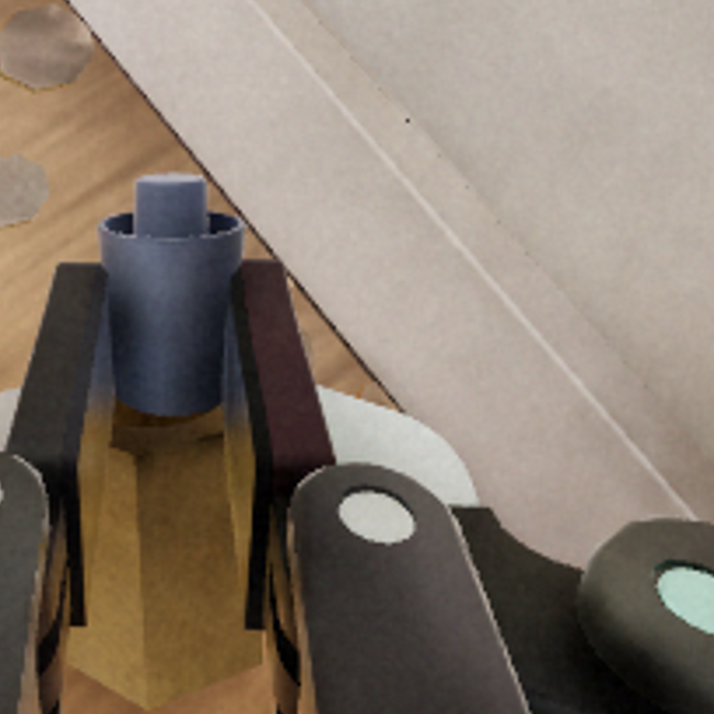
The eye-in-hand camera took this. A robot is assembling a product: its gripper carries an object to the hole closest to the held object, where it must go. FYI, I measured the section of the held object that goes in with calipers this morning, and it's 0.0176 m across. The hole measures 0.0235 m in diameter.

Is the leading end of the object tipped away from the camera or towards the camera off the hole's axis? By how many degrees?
Towards, 1°
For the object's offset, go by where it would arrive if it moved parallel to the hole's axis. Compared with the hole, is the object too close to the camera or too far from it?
Too close
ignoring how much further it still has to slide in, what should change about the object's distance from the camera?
make it farther
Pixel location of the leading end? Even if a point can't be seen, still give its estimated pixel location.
(171, 391)
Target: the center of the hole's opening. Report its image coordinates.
(147, 390)
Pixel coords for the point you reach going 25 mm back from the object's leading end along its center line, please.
(170, 203)
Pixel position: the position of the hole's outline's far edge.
(146, 359)
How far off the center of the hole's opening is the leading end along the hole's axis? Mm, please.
7.2 mm
